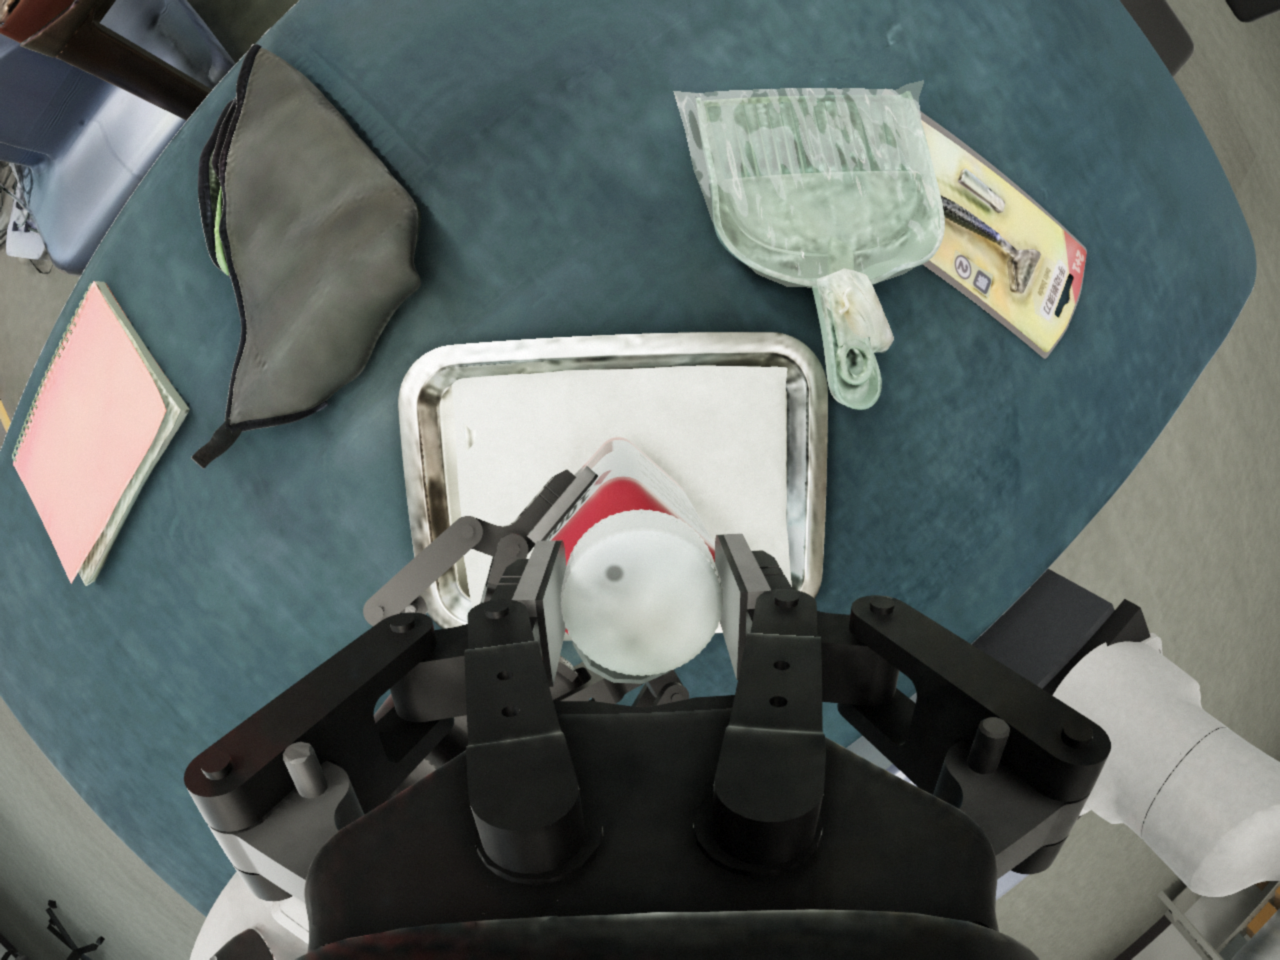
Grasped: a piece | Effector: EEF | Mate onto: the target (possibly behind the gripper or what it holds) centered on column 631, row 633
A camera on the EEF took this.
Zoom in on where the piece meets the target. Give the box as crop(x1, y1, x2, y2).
crop(430, 350, 850, 770)
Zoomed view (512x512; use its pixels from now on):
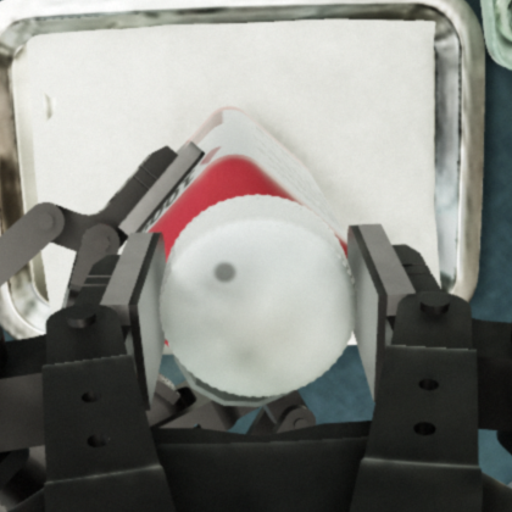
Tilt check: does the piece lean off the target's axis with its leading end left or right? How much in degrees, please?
0.8° right
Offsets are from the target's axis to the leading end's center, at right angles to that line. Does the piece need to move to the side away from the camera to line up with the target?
Yes
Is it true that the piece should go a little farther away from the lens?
Yes
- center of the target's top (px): (245, 345)
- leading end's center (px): (256, 281)
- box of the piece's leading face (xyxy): [165, 193, 347, 361]
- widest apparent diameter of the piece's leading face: 183 px
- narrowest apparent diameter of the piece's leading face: 168 px
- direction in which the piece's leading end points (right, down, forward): [-0.03, -0.21, 0.98]
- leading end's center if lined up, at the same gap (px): (245, 355)
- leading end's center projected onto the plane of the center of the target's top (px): (255, 272)
